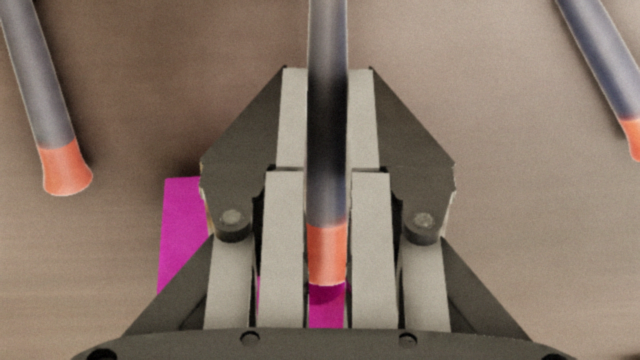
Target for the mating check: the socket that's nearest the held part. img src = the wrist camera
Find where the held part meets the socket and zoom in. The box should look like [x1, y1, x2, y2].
[220, 100, 470, 350]
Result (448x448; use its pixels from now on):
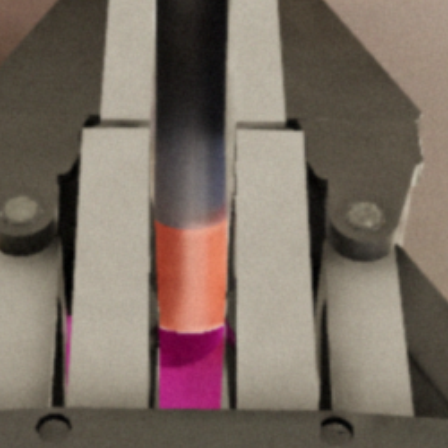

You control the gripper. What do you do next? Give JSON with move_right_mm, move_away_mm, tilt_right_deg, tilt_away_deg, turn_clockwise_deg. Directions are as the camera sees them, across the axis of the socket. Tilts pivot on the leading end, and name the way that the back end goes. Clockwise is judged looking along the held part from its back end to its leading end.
{"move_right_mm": -3.3, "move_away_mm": -0.5, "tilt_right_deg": 1, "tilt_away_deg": -13, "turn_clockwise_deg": 0}

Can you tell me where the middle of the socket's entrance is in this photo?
[167, 325]

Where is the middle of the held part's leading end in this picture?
[188, 306]

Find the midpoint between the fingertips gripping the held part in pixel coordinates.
[191, 26]

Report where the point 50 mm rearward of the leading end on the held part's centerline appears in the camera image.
[191, 10]

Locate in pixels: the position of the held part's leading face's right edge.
[240, 307]

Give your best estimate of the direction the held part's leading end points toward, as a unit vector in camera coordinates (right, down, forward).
[-0.01, 0.90, 0.43]

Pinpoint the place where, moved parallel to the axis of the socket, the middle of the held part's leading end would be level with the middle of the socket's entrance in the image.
[188, 323]
